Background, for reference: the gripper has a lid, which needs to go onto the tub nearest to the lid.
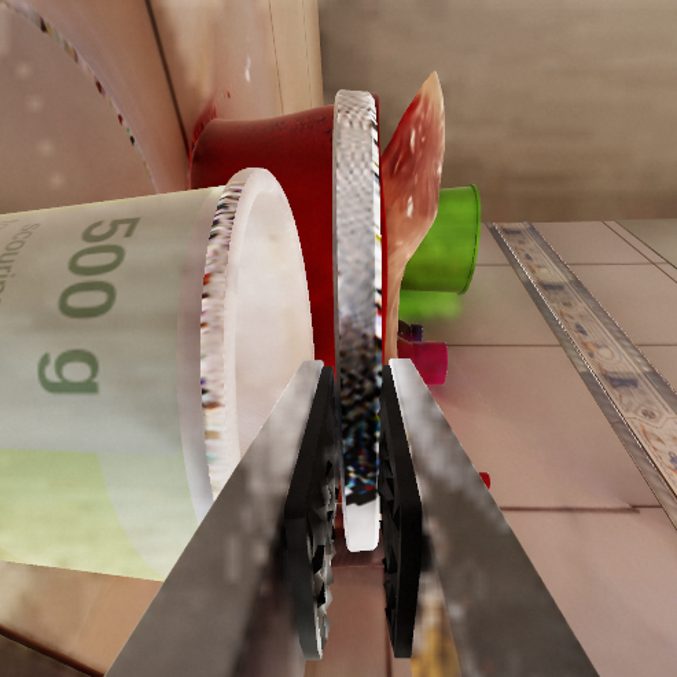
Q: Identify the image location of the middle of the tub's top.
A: (294, 401)

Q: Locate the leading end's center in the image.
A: (347, 350)

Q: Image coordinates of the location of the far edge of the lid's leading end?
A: (352, 359)

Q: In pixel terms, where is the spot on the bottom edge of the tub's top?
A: (301, 577)

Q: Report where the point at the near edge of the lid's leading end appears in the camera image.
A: (333, 325)

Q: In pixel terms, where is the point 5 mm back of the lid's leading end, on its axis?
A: (363, 350)

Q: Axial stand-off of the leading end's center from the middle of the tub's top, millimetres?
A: 17 mm

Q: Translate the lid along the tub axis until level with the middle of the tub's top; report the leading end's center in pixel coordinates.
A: (295, 351)

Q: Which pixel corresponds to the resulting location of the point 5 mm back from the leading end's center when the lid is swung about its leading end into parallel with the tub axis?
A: (363, 350)

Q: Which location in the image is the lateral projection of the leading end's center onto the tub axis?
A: (347, 400)

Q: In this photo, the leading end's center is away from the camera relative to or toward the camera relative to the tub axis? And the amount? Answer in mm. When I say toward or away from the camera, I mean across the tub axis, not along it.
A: Unclear from this view: probably between 1 mm toward and 9 mm away. A closer look or another angle would help.

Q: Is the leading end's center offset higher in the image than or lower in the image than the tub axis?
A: Higher

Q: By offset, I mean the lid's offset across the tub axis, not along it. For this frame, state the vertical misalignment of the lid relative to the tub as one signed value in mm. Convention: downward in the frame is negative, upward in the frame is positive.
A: +16 mm

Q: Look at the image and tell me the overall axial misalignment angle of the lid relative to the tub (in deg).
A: 1 degree
